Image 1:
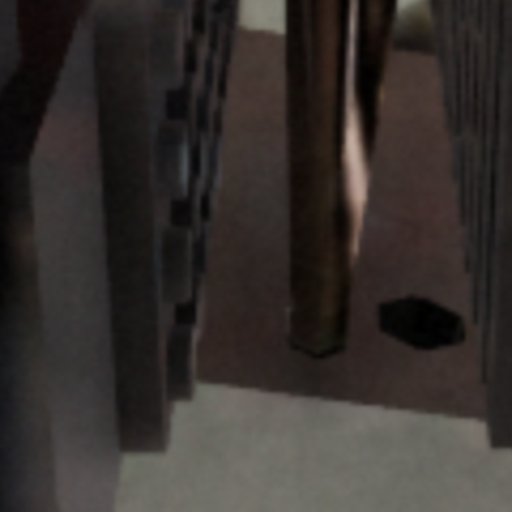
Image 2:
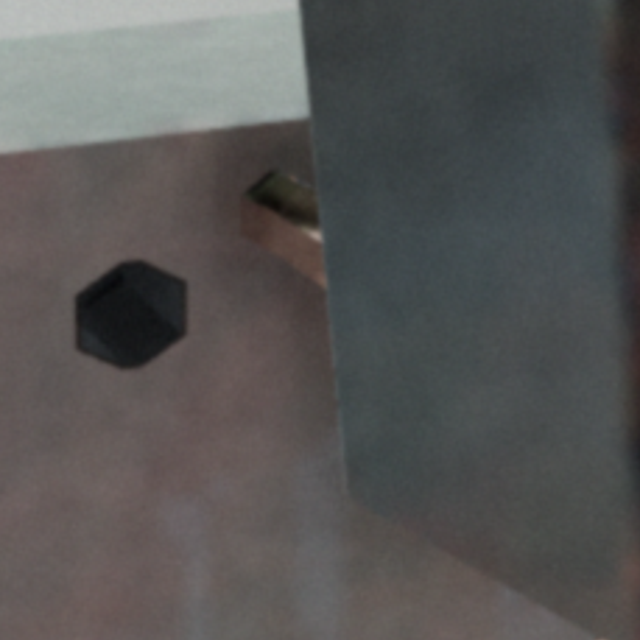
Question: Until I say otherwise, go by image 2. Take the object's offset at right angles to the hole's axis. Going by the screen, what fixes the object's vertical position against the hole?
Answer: Bring it lower

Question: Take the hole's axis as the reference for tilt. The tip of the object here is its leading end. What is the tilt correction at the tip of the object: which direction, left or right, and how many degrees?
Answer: Right, 7°

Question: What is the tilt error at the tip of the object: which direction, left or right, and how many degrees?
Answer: Left, 7°

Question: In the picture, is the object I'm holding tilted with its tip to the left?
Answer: Yes

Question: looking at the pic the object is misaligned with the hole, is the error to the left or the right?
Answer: to the right

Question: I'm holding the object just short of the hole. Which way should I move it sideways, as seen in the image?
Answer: Left.
